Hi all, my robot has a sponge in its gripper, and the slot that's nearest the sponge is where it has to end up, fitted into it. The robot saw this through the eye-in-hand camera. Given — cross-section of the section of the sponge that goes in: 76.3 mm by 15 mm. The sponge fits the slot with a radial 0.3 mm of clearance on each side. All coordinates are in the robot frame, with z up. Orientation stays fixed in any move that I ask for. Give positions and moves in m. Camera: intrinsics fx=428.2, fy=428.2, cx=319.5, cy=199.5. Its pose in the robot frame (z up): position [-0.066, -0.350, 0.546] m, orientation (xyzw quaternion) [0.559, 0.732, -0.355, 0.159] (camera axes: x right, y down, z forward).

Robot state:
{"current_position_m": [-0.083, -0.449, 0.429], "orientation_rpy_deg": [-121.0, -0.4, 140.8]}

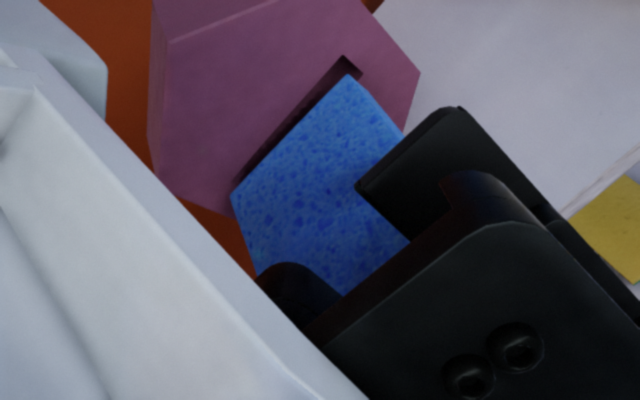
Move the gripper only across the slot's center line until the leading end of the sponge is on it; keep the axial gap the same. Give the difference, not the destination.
[-0.003, 0.002, -0.002]
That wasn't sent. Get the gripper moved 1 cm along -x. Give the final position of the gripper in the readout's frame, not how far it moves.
[-0.093, -0.449, 0.429]
